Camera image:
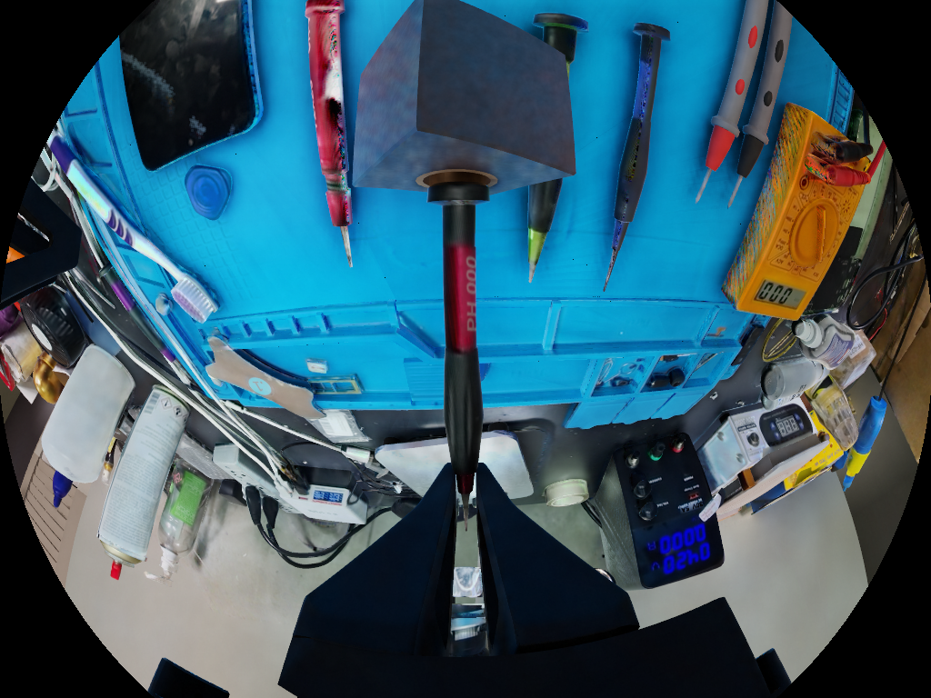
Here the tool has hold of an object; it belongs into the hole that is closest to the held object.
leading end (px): [458, 184]
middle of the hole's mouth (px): [456, 181]
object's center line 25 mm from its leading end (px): [460, 286]
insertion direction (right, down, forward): [0.00, -0.97, -0.24]
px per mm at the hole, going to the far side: 1.1
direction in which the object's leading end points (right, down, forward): [-0.02, -0.92, -0.39]
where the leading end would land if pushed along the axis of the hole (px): [458, 177]
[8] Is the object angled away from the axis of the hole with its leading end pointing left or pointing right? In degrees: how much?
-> 1° left
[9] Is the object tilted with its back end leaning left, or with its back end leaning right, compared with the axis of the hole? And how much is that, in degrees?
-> 1° right
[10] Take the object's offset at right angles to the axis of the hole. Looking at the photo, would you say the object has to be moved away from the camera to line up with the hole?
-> Yes
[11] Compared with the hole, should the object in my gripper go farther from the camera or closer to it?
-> It should go farther from the camera.
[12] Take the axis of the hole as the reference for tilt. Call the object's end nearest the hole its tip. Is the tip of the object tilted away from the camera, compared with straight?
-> No
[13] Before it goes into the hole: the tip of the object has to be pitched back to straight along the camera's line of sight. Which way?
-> Away from the lens
